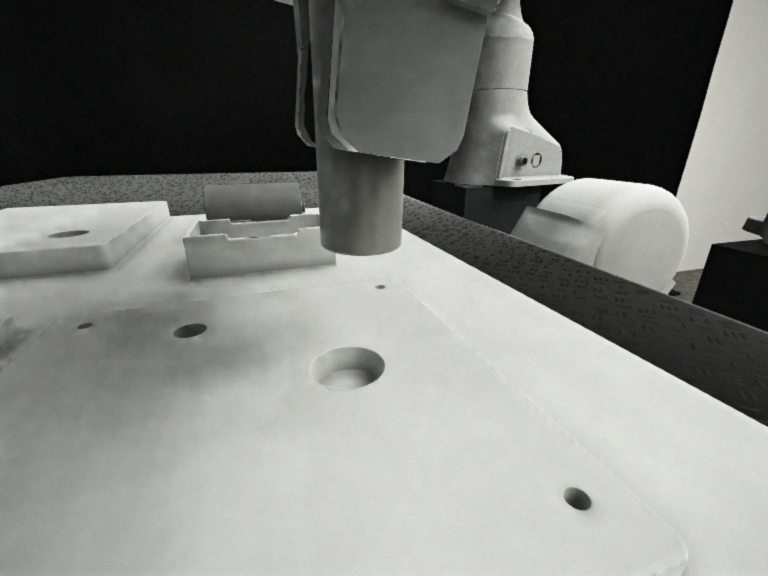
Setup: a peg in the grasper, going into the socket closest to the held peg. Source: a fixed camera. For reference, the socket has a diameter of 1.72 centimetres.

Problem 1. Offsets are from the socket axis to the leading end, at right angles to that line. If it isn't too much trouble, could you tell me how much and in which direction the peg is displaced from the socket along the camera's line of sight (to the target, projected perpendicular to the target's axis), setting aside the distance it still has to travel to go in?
1 mm toward the camera

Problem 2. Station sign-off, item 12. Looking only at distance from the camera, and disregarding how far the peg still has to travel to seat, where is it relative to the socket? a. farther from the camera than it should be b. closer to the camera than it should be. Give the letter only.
b

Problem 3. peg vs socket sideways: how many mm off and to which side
4 mm, right

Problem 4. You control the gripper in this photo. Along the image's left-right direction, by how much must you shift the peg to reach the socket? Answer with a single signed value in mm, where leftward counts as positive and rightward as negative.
+4 mm

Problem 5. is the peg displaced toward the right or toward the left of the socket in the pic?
toward the right
